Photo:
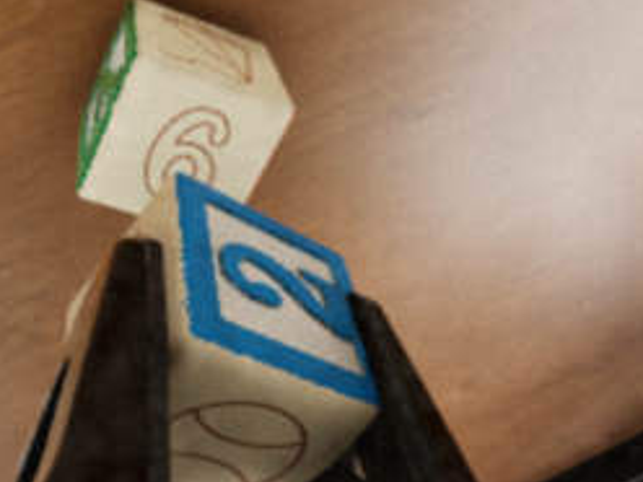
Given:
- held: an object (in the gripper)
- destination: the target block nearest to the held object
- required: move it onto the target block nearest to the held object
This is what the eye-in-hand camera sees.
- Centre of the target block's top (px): (184, 155)
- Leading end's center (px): (203, 281)
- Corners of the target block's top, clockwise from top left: (134, 51), (299, 110), (226, 243), (73, 199)
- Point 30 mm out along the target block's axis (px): (204, 264)
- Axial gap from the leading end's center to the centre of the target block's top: 27.1 mm
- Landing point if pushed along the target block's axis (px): (186, 181)
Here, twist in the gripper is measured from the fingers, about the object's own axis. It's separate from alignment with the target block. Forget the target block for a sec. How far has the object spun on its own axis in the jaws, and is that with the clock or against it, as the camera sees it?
12 degrees with the clock
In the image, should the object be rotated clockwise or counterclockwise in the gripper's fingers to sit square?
counterclockwise
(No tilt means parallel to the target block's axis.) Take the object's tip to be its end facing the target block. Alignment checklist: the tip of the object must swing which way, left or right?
left
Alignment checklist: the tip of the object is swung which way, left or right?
right
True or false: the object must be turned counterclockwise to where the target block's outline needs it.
True
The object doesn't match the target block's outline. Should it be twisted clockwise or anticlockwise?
anticlockwise
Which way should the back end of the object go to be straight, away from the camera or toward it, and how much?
Toward the camera, 2 degrees.
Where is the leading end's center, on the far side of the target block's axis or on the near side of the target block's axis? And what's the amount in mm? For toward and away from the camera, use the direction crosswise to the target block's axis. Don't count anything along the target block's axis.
Far side, 5.5 mm
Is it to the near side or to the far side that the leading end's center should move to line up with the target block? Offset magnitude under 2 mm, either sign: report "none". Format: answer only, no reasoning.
Near side
